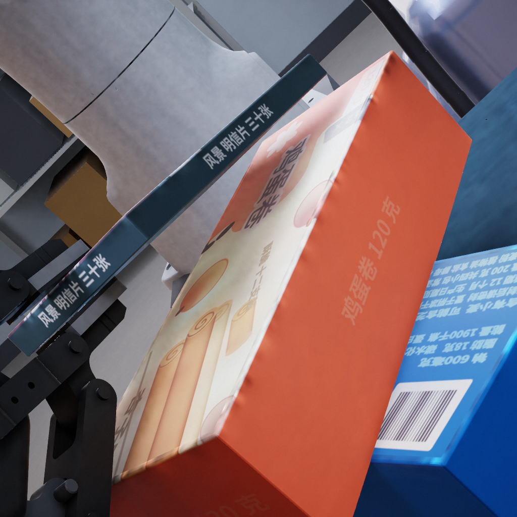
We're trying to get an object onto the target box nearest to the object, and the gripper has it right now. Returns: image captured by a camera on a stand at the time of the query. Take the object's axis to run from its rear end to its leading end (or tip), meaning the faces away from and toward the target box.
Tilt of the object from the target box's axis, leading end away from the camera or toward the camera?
toward

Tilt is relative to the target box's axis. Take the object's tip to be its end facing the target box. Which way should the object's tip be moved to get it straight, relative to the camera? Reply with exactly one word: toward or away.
away

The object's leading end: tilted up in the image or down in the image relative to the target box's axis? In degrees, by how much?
down, 3 deg

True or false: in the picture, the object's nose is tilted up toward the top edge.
False

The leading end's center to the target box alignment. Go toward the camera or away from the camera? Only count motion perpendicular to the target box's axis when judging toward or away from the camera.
toward

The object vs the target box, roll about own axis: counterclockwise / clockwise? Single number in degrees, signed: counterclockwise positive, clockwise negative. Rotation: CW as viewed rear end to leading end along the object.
0

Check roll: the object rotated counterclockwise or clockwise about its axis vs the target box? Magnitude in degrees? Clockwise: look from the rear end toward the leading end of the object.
0 deg
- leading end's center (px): (184, 209)
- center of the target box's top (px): (244, 252)
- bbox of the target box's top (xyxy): [59, 47, 392, 508]
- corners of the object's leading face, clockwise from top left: (26, 359), (149, 239), (329, 72), (209, 188)
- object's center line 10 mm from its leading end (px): (168, 191)
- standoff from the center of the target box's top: 23 mm
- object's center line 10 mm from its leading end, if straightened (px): (167, 192)
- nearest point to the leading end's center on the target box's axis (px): (203, 214)
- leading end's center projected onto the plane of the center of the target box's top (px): (223, 245)
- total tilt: 14 deg
